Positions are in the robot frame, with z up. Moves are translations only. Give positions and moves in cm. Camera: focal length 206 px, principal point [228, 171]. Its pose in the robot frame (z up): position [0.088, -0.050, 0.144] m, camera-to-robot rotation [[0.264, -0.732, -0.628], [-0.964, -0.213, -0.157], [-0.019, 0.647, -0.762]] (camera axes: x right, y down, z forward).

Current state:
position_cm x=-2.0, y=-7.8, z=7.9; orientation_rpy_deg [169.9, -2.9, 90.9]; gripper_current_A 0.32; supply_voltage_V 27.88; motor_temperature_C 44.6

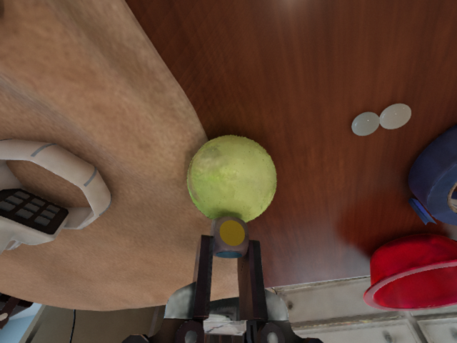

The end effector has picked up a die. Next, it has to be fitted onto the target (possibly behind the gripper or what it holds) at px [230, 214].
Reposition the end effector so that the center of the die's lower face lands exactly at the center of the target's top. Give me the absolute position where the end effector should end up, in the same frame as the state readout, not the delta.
x=-1.7, y=-7.9, z=7.6
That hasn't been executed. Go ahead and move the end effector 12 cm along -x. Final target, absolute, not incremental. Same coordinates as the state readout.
x=-14.0, y=-7.8, z=7.9
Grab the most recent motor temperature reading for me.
44.6 C
